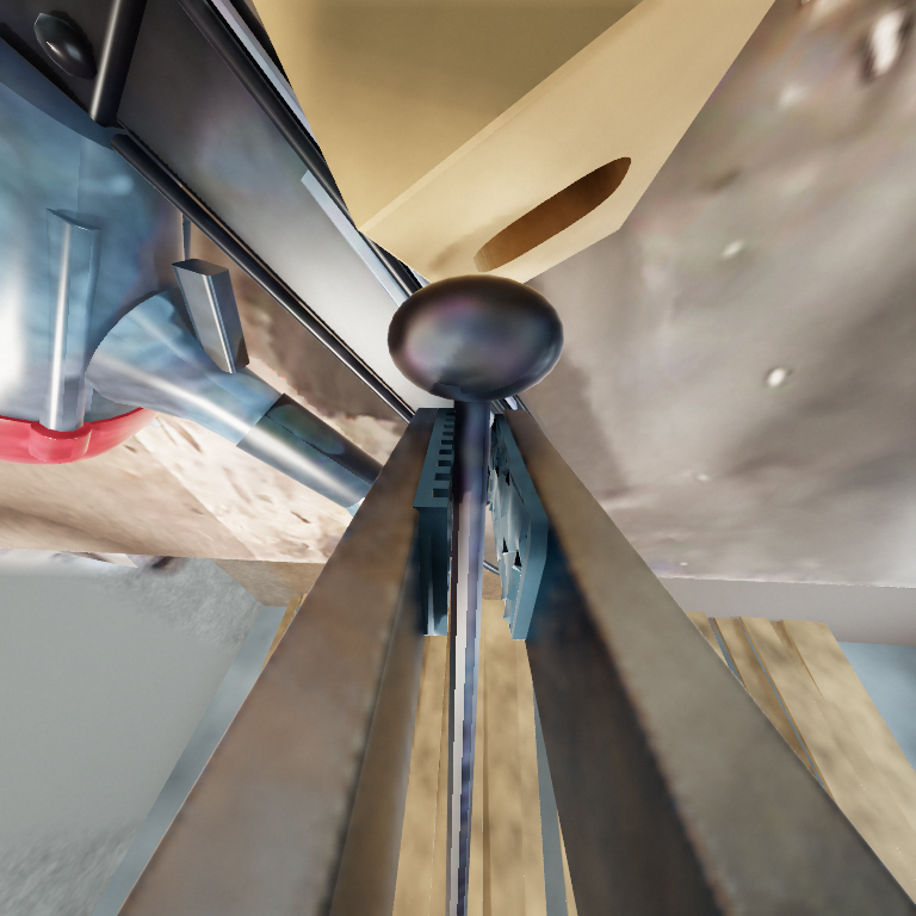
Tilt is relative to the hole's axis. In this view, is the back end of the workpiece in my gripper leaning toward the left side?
Yes

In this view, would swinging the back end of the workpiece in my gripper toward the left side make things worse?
Yes

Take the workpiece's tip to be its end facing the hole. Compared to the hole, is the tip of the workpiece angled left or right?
Right.

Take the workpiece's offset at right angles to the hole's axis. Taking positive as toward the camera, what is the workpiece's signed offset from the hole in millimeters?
+24.1 mm

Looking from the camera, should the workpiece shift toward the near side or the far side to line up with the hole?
Far side

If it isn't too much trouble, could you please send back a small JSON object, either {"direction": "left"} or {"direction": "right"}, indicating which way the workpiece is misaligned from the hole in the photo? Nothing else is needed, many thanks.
{"direction": "left"}

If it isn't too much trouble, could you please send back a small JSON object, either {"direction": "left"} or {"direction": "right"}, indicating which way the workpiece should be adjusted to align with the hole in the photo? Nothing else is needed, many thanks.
{"direction": "right"}

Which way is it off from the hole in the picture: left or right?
Left
